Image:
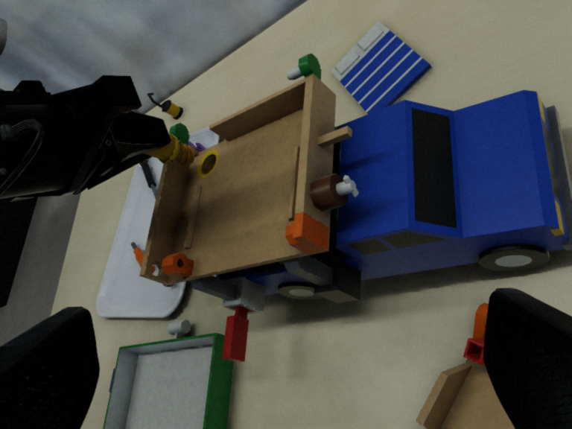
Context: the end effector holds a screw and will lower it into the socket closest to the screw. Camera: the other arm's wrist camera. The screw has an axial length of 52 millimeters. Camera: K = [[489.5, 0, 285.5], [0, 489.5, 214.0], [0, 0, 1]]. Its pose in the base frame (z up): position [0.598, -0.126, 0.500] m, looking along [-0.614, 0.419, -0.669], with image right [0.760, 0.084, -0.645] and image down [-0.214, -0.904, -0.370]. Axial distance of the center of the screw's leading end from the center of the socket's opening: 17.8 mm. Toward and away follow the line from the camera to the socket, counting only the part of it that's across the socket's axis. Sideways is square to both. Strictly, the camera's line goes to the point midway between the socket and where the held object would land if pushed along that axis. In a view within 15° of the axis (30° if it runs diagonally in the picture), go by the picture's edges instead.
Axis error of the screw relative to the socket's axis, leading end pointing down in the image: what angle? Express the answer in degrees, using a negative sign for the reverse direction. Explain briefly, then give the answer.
Leading end at [190, 157]
20 mm back along its center line: [170, 149]
If it were straight, that would be at [171, 146]
The difference has a component of 3.5 px down in the image
At about 1.2 px/mm, that's 3.5 / 1.2 = 2.9 mm
Its tail end leans asin(2.9 / 20) = 8° that way, so its leading end points up in the image
Answer: -8
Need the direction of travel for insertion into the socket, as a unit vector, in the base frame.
[0.00, 0.00, -1.00]
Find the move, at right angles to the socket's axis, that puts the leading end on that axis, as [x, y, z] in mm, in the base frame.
[2.7, 1.6, 0.0]
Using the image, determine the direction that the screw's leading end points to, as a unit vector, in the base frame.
[0.03, 0.16, -0.99]
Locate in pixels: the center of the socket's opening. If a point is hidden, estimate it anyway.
[207, 163]
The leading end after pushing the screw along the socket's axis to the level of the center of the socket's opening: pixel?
[205, 166]
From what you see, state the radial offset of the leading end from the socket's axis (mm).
3.1 mm
